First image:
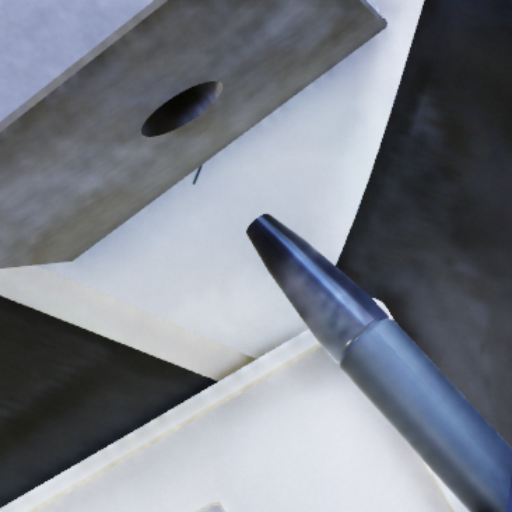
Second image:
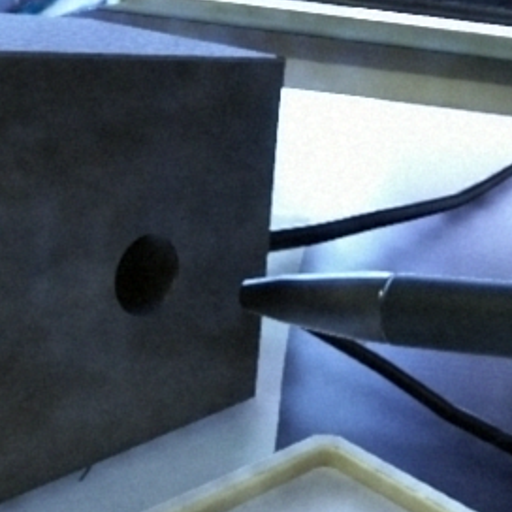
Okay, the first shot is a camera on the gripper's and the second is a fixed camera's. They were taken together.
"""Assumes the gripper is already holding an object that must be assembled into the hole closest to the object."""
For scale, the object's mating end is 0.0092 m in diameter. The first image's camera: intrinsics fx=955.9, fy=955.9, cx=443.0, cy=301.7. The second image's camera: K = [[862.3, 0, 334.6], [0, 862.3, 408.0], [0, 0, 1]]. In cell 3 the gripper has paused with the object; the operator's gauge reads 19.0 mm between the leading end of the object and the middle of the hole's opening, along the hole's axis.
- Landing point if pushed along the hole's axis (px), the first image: (177, 105)
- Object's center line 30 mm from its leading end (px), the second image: (457, 315)
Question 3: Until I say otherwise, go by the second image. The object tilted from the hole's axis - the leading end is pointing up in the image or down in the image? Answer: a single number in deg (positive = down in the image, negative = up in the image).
14
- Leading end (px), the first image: (258, 224)
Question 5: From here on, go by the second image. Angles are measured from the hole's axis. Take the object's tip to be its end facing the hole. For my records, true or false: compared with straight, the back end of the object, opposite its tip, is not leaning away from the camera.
False
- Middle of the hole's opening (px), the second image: (148, 275)
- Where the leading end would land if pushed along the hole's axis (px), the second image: (150, 258)
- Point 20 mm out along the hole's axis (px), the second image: (248, 316)
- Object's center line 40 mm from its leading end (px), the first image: (462, 448)
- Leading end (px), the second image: (246, 295)
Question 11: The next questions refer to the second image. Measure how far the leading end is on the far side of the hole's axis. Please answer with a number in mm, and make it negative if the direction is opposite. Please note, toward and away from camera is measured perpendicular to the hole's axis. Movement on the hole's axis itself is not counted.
-1
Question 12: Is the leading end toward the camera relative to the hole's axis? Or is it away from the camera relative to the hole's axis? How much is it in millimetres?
Toward, 1 mm
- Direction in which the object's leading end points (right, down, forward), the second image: [-0.90, -0.14, 0.41]
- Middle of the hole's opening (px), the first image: (182, 109)
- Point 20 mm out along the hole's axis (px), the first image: (265, 231)
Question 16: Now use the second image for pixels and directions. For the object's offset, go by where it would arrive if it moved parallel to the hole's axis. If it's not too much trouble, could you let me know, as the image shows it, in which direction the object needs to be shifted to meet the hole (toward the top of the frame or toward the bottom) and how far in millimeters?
Toward the bottom of the frame, 3 mm
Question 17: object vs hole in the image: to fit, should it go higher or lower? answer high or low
low
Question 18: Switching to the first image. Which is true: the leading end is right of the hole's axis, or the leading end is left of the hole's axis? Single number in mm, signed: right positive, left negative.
0
